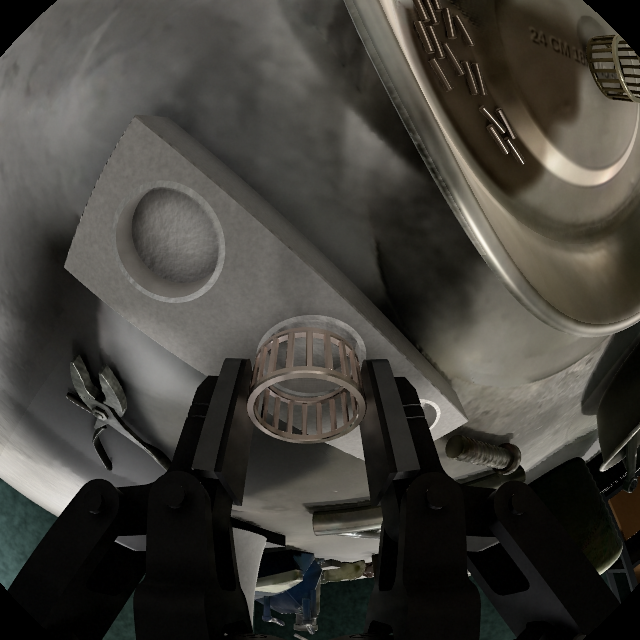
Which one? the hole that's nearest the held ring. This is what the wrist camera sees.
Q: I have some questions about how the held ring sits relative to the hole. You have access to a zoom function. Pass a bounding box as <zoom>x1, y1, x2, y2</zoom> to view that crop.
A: <zoom>180, 170, 400, 390</zoom>
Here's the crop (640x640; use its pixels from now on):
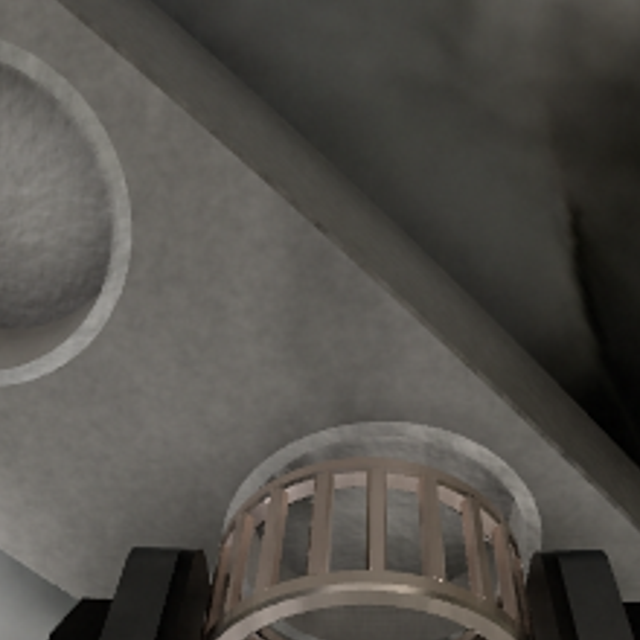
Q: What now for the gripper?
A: Move the held ring 1.7 mm to the right and 10.5 mm further from the camera. Then slide it straight in.
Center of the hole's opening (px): (382, 555)
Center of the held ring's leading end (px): (368, 577)
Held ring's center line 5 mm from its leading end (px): (368, 610)
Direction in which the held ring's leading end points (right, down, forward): [-0.03, -0.57, 0.82]
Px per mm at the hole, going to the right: 7.6
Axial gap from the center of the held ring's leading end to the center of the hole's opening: 14.9 mm
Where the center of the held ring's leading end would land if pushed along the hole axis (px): (367, 493)
